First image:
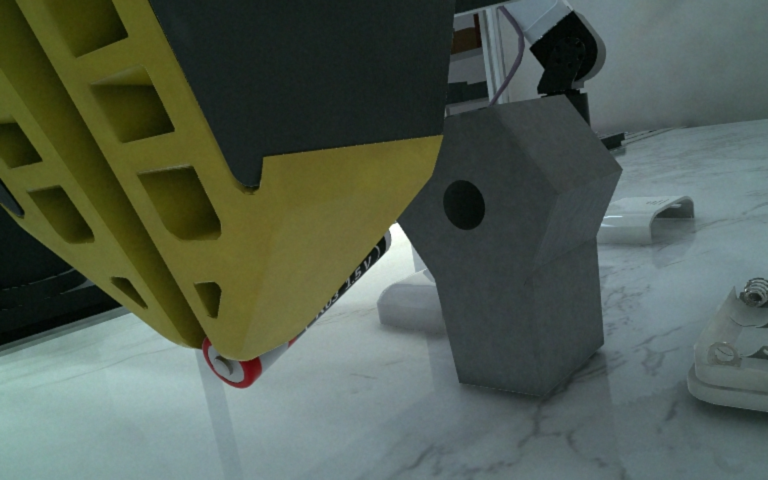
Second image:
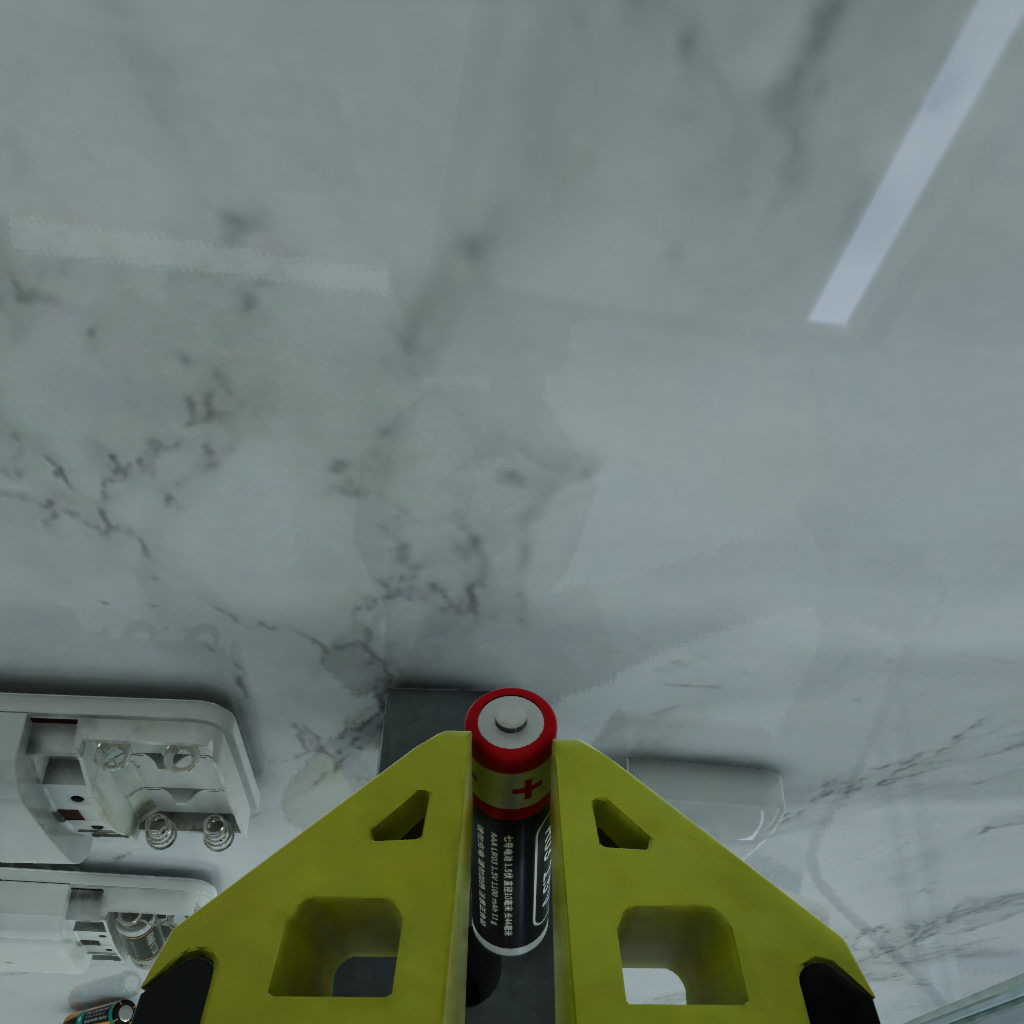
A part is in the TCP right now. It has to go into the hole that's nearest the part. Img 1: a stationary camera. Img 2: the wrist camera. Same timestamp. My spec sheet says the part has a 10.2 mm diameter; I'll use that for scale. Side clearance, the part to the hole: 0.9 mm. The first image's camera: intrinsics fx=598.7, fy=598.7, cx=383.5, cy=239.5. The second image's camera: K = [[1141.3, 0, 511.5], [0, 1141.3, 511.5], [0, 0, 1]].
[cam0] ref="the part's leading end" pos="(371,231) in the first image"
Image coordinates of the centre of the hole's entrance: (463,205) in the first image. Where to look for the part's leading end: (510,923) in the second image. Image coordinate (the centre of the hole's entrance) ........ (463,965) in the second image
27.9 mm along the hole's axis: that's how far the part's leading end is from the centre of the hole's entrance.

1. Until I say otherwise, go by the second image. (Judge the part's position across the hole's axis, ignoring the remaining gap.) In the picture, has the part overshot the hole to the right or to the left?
It has overshot to the right.

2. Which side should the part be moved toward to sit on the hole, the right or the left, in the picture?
left
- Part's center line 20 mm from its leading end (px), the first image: (315,283)
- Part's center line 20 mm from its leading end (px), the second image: (510,840)

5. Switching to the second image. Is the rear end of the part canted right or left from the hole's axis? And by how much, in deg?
8 degrees left

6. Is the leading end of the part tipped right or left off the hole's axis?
Right

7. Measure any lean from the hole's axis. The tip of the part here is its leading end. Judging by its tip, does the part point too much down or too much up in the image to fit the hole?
down

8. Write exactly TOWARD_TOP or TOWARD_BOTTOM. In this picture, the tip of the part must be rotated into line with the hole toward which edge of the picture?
TOWARD_TOP
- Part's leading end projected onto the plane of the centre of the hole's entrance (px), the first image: (452,204)
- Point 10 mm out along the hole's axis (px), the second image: (471,950)
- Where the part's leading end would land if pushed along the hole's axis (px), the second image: (483,967)
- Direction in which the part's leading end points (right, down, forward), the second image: [0.00, 0.75, 0.66]
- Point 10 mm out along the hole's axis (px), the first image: (437,214)
